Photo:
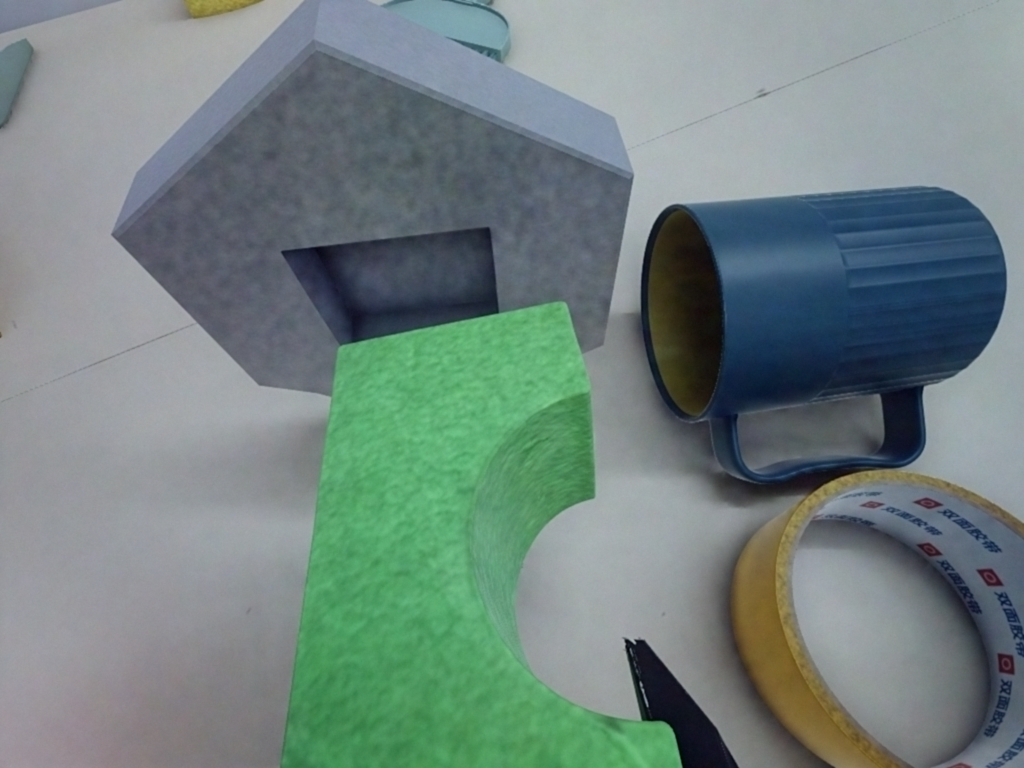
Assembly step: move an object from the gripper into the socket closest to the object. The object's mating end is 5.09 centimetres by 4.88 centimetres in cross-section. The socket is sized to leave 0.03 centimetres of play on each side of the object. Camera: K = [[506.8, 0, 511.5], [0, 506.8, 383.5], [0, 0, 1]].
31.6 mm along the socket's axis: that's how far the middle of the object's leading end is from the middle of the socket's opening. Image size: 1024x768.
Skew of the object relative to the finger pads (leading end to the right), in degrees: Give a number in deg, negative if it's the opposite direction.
0

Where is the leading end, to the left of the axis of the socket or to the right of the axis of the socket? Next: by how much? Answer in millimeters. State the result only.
17 mm right

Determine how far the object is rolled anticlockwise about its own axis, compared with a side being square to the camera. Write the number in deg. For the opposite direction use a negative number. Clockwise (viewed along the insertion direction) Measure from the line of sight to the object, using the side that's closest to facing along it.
10

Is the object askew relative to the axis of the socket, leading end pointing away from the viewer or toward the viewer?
Away

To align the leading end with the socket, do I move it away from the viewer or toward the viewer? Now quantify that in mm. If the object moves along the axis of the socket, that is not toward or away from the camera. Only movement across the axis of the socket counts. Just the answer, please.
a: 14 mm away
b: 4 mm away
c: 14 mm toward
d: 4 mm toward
b

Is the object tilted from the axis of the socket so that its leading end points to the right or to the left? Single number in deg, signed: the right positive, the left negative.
1

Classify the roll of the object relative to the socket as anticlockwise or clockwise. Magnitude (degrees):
6° anticlockwise

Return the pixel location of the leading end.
(475, 388)

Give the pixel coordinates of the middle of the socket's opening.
(408, 303)

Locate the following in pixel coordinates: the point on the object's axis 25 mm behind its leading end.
(482, 477)

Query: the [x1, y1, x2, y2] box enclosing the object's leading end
[337, 298, 579, 452]

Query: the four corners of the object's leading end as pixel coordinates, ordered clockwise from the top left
(337, 343), (565, 298), (579, 422), (410, 452)

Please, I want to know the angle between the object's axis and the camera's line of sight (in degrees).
52

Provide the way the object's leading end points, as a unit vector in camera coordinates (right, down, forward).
[-0.11, -0.78, 0.61]

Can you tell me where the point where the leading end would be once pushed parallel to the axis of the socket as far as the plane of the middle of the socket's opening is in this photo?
(467, 292)
